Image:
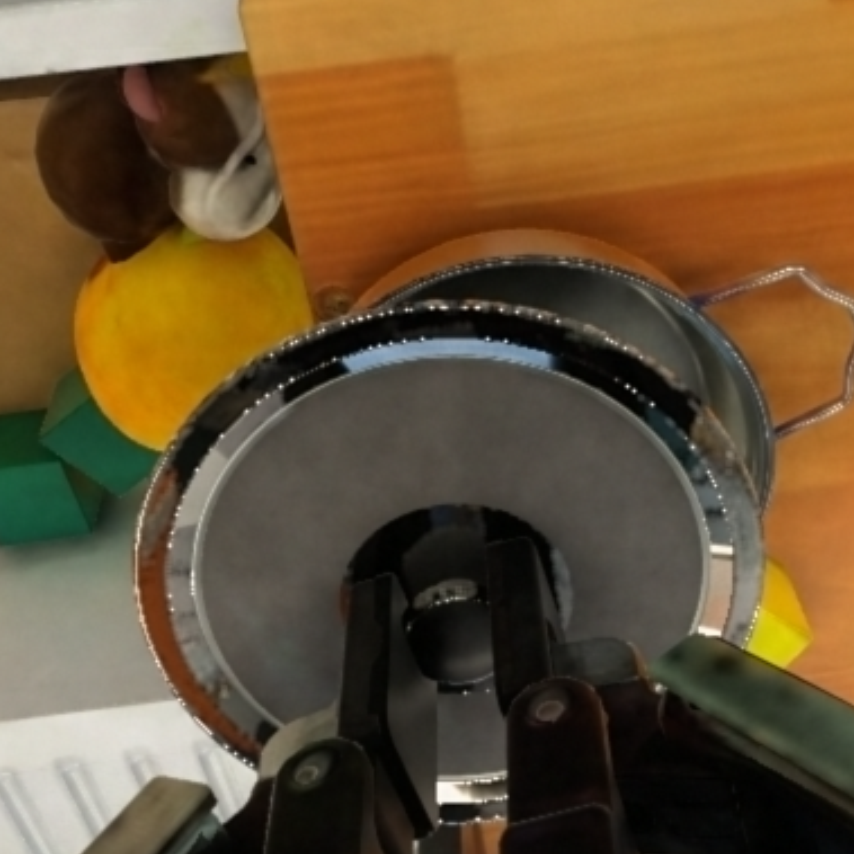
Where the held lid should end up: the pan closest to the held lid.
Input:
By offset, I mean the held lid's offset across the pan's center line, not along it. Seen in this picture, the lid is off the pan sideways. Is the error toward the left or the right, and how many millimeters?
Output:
Toward the left, 14.2 mm

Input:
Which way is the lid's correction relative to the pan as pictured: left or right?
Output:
Right

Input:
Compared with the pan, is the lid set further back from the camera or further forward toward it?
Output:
Further forward

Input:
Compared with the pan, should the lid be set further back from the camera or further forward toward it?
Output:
Further back

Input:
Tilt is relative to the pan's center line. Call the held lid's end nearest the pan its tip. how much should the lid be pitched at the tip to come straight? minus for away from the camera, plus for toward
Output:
+3.9°

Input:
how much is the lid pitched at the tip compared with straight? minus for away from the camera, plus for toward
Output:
-3.9°

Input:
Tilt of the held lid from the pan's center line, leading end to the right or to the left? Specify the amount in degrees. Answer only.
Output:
0.5° left
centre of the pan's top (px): (530, 491)
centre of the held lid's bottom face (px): (457, 590)
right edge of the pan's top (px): (777, 474)
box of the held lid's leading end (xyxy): [137, 298, 760, 812]
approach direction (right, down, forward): [-0.08, -0.59, 0.80]
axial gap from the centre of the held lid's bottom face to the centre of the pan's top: 47.7 mm
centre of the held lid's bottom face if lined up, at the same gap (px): (548, 650)
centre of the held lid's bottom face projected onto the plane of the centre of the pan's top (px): (453, 435)
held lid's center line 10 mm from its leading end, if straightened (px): (458, 631)
